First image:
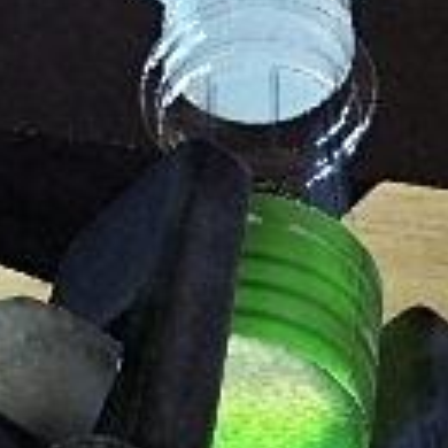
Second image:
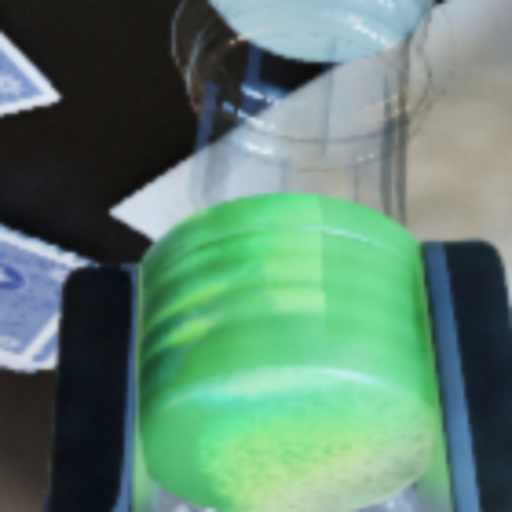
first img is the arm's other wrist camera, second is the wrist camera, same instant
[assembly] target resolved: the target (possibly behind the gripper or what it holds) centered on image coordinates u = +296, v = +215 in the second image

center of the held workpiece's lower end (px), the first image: (258,282)
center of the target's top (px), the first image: (261,217)
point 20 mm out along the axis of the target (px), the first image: (264,372)
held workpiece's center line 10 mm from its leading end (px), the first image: (243,363)
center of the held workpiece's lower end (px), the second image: (284,285)
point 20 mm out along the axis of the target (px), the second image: (274,407)
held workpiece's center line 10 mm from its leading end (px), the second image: (286,378)
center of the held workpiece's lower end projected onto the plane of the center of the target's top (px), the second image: (292,209)
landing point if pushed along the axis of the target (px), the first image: (257,223)

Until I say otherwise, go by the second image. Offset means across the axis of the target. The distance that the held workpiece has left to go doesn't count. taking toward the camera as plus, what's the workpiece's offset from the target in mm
+0.9 mm

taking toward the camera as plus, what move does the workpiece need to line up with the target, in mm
-0.9 mm

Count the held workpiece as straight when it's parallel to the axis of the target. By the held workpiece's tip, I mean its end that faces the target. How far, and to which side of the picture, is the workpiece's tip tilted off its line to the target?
6° to the left

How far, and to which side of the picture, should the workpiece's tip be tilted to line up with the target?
6° to the right

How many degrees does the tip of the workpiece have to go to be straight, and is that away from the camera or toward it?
7°, toward the camera

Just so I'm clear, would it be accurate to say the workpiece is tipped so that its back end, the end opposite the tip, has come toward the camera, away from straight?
Yes

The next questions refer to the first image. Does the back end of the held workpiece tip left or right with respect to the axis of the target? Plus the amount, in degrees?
9 degrees left

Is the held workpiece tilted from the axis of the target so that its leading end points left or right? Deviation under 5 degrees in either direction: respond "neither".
right
